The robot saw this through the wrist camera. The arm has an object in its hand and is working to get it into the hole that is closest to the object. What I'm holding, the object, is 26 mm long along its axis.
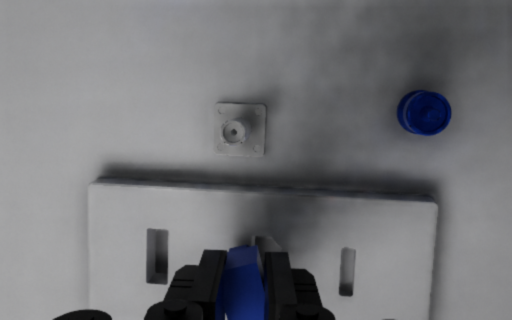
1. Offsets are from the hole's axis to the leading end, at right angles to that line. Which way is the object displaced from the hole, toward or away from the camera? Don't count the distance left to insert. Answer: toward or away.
away

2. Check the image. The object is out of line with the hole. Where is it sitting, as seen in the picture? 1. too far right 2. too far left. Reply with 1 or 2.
2

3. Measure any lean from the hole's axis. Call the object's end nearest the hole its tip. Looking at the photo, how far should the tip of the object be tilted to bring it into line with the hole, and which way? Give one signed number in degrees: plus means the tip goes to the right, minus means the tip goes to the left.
5.7°

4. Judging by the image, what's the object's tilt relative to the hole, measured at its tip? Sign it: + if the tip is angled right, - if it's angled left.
-5.7°
